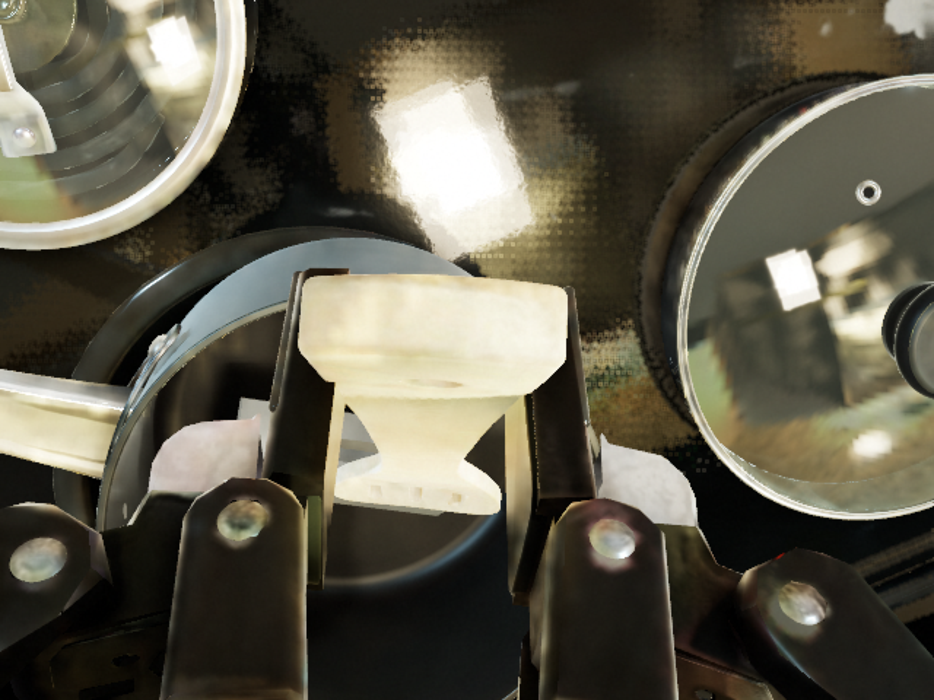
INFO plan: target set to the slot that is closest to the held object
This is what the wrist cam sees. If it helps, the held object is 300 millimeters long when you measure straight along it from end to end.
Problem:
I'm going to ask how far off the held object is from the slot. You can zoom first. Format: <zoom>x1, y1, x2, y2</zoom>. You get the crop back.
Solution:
<zoom>180, 150, 730, 700</zoom>
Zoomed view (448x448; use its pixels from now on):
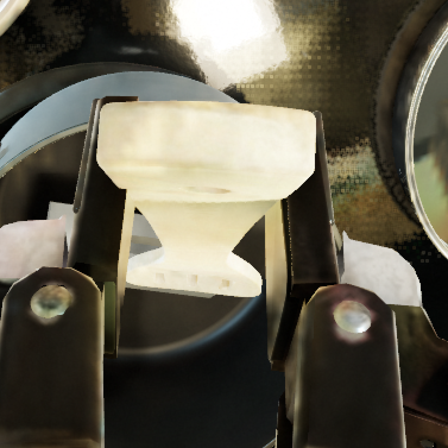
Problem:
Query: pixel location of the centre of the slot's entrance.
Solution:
(148,246)
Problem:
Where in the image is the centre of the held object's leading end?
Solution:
(191,285)
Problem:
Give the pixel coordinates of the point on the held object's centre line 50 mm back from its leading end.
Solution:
(192,277)
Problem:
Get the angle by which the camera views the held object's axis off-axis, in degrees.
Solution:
4°
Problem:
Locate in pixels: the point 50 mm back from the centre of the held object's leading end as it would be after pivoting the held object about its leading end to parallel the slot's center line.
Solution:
(210,271)
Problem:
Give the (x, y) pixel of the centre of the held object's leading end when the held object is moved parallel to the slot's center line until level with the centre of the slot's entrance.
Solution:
(190,286)
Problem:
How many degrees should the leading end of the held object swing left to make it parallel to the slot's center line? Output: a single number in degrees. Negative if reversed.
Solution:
9
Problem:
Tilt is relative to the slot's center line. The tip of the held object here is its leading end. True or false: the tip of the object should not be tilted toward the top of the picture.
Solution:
True
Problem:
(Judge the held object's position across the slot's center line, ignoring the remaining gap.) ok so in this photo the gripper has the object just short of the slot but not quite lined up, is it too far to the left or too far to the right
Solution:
too far to the right
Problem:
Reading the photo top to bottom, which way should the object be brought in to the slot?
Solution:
Toward the top
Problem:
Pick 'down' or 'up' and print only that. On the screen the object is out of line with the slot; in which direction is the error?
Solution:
down
